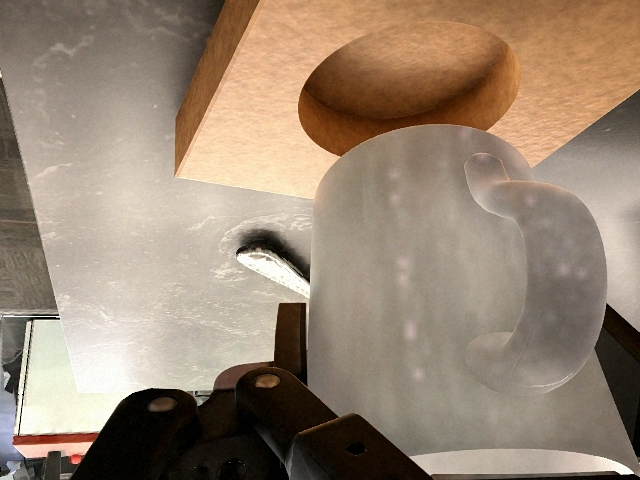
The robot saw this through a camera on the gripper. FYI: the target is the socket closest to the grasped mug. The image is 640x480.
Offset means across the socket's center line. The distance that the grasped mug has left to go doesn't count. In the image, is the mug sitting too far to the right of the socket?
No
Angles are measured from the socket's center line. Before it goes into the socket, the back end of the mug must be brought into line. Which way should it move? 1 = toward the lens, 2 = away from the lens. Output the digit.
2
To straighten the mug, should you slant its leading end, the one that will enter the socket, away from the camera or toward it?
toward
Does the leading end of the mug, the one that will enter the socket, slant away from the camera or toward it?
away
